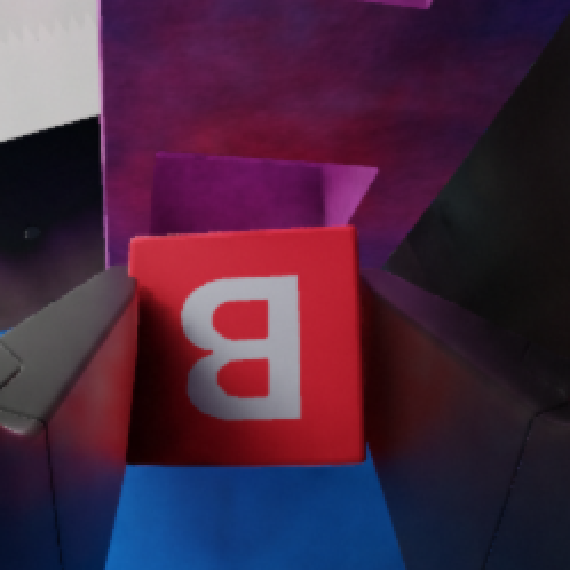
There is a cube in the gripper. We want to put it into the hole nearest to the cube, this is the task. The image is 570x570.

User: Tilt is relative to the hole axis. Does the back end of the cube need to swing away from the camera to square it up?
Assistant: No
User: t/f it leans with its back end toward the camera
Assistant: false
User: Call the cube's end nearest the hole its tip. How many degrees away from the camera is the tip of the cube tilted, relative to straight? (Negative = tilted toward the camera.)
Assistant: -7.5°
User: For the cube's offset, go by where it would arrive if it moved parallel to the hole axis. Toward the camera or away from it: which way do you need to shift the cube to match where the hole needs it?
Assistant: Away
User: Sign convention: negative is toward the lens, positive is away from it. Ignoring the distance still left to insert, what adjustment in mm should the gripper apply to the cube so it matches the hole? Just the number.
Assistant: 2.4
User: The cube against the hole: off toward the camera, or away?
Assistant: toward the camera
